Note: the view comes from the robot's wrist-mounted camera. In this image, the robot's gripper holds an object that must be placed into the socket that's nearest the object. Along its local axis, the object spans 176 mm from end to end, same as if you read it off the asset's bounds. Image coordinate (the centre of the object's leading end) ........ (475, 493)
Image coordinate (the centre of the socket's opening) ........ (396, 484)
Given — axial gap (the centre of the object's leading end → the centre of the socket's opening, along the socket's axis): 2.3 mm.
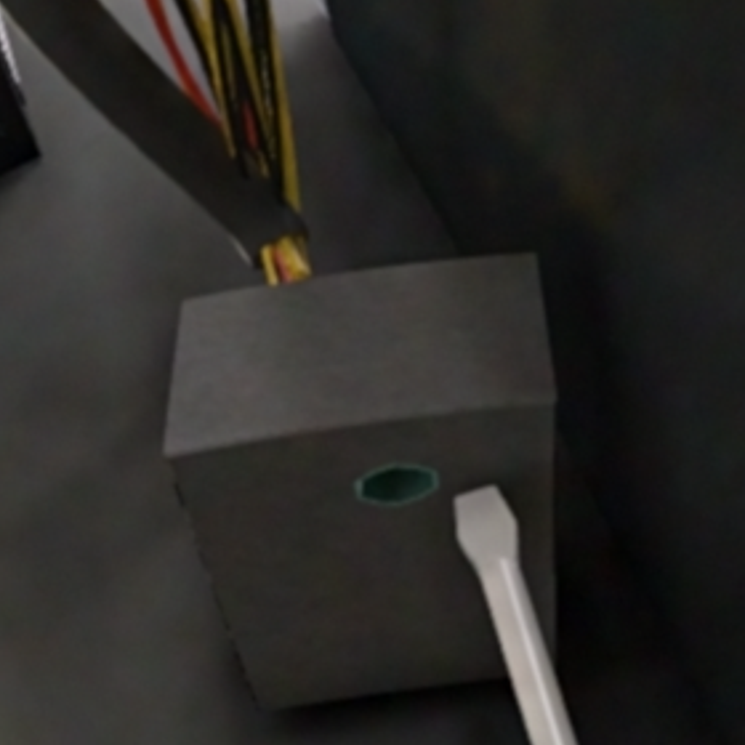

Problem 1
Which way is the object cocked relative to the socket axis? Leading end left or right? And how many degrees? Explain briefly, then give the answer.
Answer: Leading end at (475, 493)
30 mm back along its center line: (534, 679)
If it were straight, that would be at (493, 673)
The difference has a component of 41.4 px right
At about 8.4 px/mm, that's 41.4 / 8.4 = 4.9 mm
Its tail end leans asin(4.9 / 30) = 9° that way, so its leading end points left
=> left, 9°
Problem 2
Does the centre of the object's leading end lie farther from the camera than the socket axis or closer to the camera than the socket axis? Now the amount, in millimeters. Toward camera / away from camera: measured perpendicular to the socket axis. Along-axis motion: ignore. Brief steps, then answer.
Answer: Leading end at (475, 493), socket at (396, 484)
Gap along the axis ≈ 2.3 mm
Pushed straight in, it lands at (474, 480)
Its miss has a component of 4.0 px farther from the camera
Scale that way ≈ 5.08 px/mm
Offset = 4.0 / 5.08 = 0.8 mm
=> farther, 0.8 mm
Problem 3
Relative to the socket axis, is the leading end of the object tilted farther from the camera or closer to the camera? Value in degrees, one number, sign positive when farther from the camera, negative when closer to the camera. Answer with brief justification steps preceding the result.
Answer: If it were straight, the object would be seen about 47° from end-on
It's seen about 54° from end-on
Its tail end leans 54 - 47 = 7° farther from the camera, so its leading end points closer to the camera
=> -7
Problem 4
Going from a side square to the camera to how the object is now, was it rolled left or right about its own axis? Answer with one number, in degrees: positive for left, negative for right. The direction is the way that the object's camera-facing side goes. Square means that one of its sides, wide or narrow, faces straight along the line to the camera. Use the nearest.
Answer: -1
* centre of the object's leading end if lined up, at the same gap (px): (397, 497)
